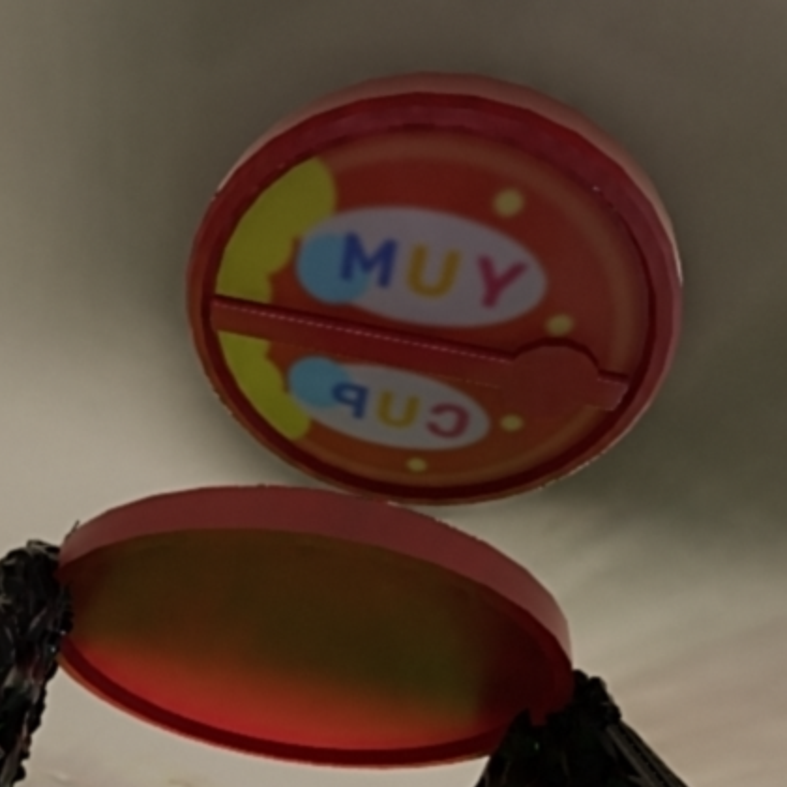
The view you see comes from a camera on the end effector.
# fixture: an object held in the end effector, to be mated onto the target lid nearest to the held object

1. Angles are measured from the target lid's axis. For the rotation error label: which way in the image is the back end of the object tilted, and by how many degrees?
Right, 6°
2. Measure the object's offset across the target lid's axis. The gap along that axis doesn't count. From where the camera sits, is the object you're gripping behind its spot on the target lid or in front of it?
Behind
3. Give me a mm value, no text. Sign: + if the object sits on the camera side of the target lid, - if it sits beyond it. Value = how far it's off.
-13.4
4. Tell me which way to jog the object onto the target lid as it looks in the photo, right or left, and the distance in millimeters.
Right, 3.7 millimeters
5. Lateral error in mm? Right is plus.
-3.7 mm
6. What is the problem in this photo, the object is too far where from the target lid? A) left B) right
A
